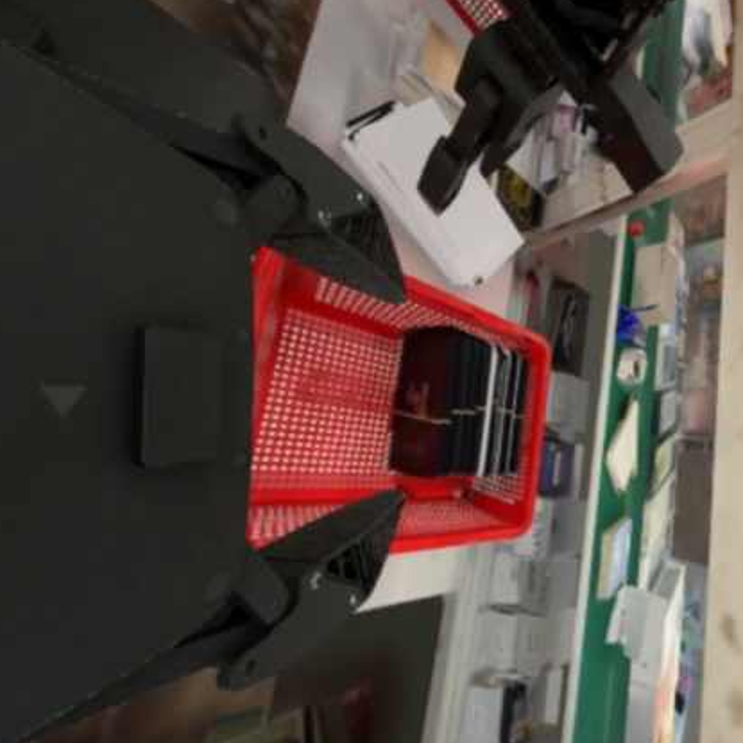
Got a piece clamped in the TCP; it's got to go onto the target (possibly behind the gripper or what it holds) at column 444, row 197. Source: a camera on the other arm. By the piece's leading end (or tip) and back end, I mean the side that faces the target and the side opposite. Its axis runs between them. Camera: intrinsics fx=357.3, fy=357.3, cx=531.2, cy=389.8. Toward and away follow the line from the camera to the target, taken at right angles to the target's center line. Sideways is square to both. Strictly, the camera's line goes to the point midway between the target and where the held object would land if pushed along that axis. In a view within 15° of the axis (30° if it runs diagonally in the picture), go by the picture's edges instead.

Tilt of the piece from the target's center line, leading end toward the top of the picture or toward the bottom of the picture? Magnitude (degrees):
down, 3°
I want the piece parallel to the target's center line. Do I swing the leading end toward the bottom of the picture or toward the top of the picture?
up
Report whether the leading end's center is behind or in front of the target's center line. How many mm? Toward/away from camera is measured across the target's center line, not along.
Unclear from this view: probably between 3.0 mm in front and 9.0 mm behind. A closer look or another angle would help.
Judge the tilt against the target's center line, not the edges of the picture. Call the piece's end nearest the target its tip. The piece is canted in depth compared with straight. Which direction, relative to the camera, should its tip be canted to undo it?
Toward the camera
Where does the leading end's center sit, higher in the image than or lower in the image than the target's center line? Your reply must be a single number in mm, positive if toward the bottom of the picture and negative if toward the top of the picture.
5.7
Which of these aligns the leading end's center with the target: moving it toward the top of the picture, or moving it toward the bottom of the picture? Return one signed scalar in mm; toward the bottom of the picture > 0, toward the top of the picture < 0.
-5.7
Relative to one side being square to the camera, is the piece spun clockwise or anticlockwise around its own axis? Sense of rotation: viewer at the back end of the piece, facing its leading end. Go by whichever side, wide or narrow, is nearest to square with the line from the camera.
clockwise
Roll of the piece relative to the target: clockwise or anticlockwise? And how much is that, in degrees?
anticlockwise, 1°
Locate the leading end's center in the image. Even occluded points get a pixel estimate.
(459, 193)
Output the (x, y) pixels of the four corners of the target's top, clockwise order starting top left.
(358, 128), (418, 101), (505, 247), (467, 284)
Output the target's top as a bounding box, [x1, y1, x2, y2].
[358, 101, 505, 284]
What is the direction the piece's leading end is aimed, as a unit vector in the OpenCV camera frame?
[-0.65, 0.02, 0.76]
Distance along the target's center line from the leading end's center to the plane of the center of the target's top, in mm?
Unclear from this far: roughly 0 to 27 mm. A closer look would help.
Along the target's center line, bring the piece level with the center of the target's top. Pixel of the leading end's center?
(449, 200)
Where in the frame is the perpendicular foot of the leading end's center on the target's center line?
(454, 190)
